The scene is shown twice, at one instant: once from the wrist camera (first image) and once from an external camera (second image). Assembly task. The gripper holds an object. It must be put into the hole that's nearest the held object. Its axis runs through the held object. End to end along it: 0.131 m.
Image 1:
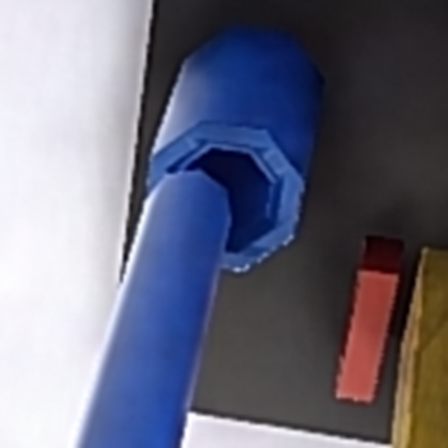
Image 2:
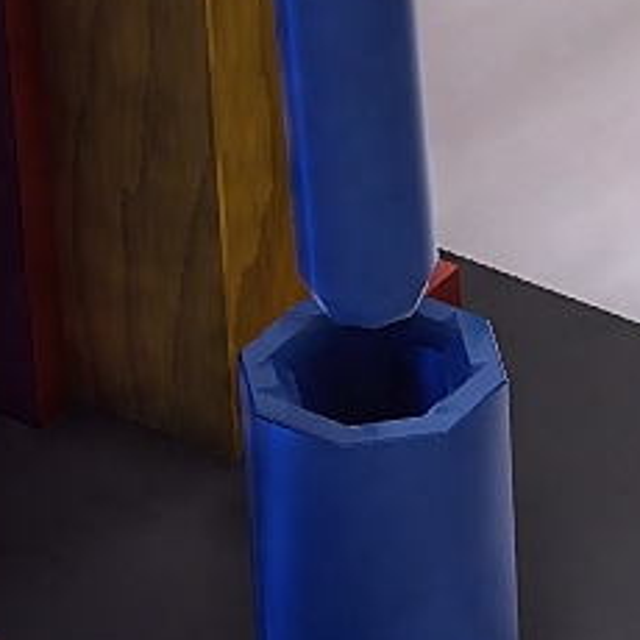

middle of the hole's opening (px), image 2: (371, 364)

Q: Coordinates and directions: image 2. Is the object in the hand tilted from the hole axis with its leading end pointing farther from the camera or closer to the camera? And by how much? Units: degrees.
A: 0°
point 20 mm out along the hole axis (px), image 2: (359, 131)

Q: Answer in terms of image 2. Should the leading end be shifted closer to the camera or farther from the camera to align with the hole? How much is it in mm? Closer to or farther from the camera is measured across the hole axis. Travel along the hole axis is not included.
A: farther, 4.6 mm
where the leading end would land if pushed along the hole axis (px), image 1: (201, 165)

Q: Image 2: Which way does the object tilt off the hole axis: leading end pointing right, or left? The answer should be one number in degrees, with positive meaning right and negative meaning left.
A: 2
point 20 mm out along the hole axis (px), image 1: (200, 276)
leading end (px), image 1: (191, 198)
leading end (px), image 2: (371, 300)
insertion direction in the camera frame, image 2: [0.00, 0.81, 0.58]
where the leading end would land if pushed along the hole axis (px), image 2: (376, 403)
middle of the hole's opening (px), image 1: (222, 197)
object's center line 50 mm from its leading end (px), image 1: (133, 422)

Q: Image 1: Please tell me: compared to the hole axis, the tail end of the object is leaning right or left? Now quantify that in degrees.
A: right, 1°

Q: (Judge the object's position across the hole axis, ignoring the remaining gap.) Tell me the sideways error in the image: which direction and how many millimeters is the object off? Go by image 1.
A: Left, 3.4 mm

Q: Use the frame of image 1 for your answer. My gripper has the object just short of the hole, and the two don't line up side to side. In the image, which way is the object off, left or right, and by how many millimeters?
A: Left, 3.4 mm

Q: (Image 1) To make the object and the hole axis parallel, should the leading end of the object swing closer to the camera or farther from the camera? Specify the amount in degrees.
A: closer, 1°

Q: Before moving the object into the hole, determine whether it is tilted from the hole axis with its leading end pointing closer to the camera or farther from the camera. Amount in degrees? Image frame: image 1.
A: farther, 1°
